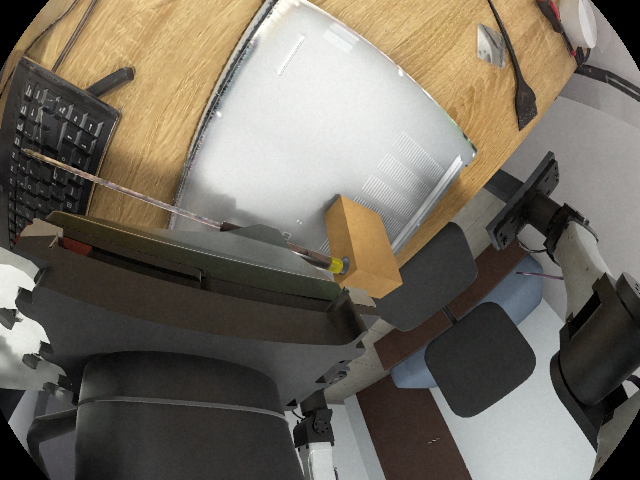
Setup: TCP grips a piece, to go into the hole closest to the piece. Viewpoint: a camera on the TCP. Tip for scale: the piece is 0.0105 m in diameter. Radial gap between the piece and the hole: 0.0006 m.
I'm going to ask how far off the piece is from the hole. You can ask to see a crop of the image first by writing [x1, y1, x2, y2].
[290, 220, 390, 320]
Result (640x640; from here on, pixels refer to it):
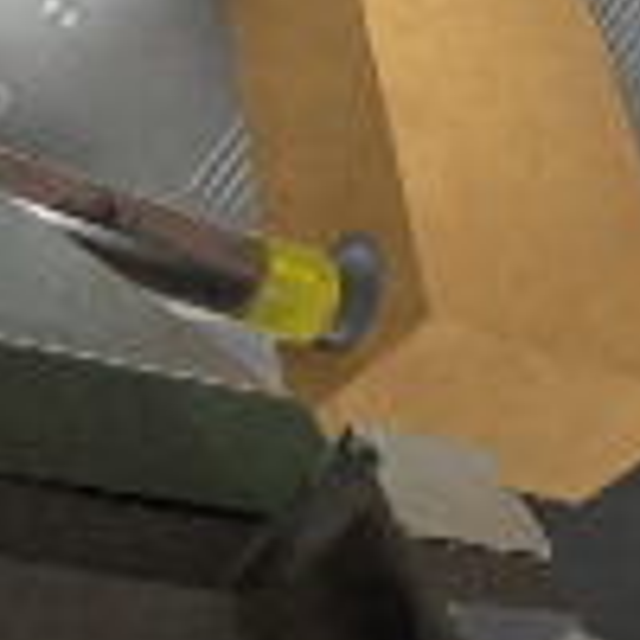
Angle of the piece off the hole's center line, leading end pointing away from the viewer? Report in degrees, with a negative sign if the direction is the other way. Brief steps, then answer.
If it were straight, the piece would be seen about 56° from end-on
It's seen about 55° from end-on
Its rear end leans 56 - 55 = 1° toward the viewer, so its leading end points away from the viewer
Answer: 1
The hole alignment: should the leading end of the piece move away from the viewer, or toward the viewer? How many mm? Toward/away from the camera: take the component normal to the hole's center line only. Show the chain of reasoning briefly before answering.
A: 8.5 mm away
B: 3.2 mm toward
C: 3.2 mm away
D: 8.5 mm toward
Leading end at (318, 301), hole at (344, 293)
Gap along the axis ≈ 5.2 mm
Pushed straight in, it lands at (355, 313)
Its miss has a component of 15.8 px toward the viewer
Scale that way ≈ 4.99 px/mm
Offset = 15.8 / 4.99 = 3.2 mm
Answer: C
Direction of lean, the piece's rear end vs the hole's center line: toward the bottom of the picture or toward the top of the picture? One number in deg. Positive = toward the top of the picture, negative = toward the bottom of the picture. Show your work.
Leading end at (318, 301)
20 mm back along its center line: (169, 252)
If it were straight, that would be at (166, 254)
The difference has a component of 2.5 px toward the top of the picture
At about 9.53 px/mm, that's 2.5 / 9.53 = 0.3 mm
Its rear end leans asin(0.3 / 20) = 1° that way, so its leading end points toward the bottom of the picture
Answer: 1
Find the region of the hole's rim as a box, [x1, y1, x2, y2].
[314, 244, 376, 342]
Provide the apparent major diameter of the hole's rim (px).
102
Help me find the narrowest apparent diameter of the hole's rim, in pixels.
57
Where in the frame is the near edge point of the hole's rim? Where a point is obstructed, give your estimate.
(372, 302)
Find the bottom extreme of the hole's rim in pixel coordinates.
(329, 341)
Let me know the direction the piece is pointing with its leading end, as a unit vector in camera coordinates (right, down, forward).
[0.82, 0.31, 0.47]
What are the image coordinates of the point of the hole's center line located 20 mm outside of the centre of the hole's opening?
(199, 247)
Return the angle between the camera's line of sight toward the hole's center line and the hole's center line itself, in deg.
56
